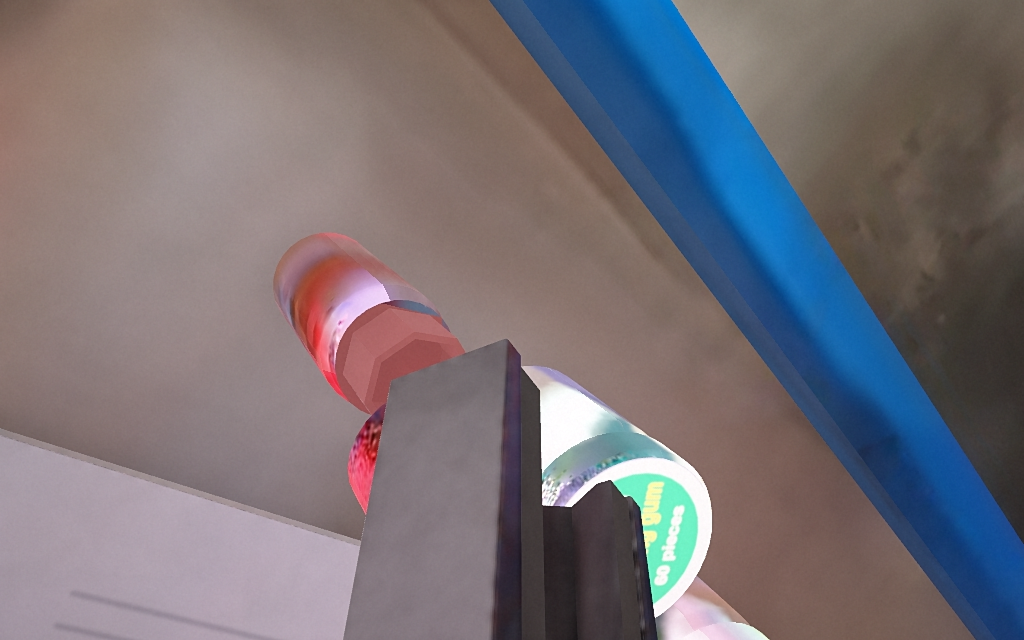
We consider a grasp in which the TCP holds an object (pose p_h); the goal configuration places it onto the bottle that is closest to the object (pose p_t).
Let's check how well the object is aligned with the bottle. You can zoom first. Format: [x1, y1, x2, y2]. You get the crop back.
[220, 250, 570, 600]
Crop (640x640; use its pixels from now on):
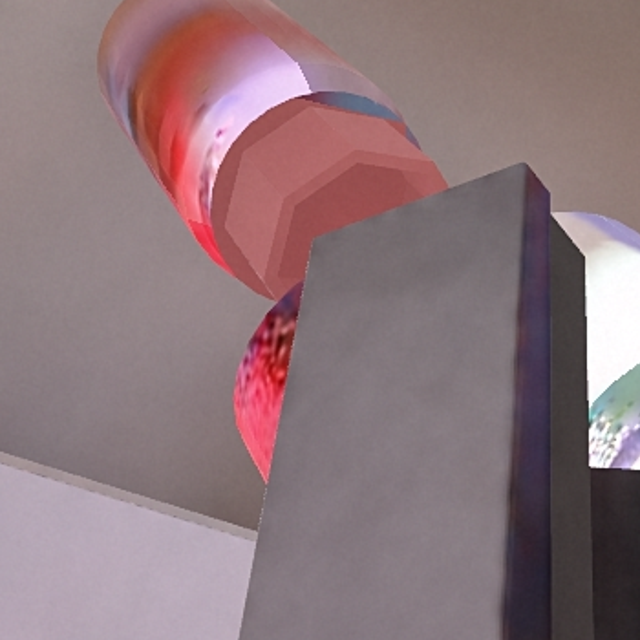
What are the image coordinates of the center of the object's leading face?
(375, 365)
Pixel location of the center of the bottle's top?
(370, 252)
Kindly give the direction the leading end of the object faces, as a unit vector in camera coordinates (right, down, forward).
[-0.45, -0.45, 0.77]
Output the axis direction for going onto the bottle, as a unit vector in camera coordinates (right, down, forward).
[-0.40, -0.27, 0.88]
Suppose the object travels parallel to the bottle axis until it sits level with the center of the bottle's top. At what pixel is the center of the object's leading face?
(321, 297)
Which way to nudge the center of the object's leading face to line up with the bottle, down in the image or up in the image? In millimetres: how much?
4.3 mm up
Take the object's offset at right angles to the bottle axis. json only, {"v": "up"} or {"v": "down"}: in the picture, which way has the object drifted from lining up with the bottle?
{"v": "down"}
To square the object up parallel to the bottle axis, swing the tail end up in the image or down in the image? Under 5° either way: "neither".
up
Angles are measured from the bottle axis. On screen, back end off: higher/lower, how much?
Lower, 12°
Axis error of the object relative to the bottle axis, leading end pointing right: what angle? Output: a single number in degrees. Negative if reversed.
-4
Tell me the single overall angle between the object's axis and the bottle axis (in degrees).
12
